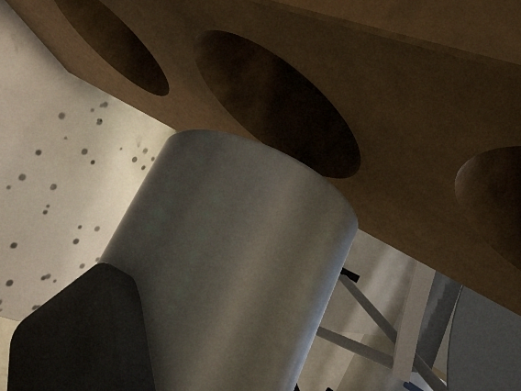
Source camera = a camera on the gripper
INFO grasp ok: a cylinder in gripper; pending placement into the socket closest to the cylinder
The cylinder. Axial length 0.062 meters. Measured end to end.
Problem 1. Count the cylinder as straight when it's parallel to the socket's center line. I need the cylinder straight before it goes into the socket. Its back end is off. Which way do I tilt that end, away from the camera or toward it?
Away from the camera.
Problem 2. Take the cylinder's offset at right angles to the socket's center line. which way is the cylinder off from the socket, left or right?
right
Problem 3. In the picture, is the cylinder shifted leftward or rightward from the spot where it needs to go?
It's shifted rightward.
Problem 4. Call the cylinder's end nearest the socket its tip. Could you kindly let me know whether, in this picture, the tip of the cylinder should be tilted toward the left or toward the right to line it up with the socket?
The tip should be tilted toward the right.
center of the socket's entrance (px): [272, 110]
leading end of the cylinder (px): [260, 186]
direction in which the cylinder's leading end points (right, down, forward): [0.41, -0.85, 0.34]
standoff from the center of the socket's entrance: 0.0149 m
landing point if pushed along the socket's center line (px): [302, 133]
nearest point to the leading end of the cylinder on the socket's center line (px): [229, 162]
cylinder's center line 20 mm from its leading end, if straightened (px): [199, 262]
